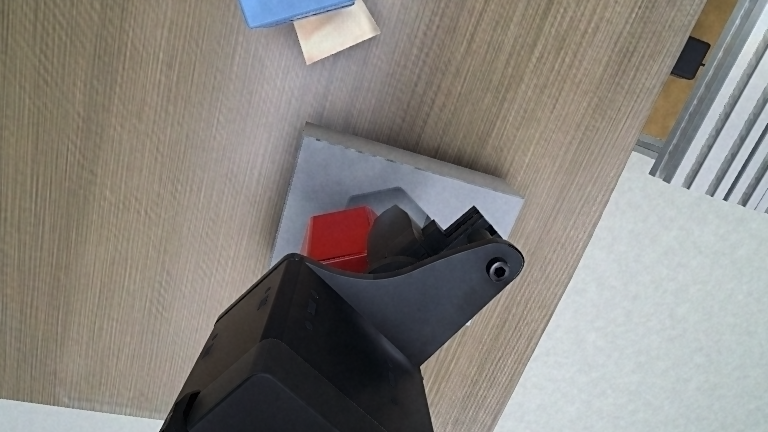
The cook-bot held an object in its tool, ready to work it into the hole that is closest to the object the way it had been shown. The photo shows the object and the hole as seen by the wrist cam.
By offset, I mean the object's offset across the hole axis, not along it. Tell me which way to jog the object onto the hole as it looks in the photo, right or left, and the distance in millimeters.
Right, 16 millimeters
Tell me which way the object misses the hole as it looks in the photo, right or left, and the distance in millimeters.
Left, 16 millimeters
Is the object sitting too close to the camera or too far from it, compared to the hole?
Too close
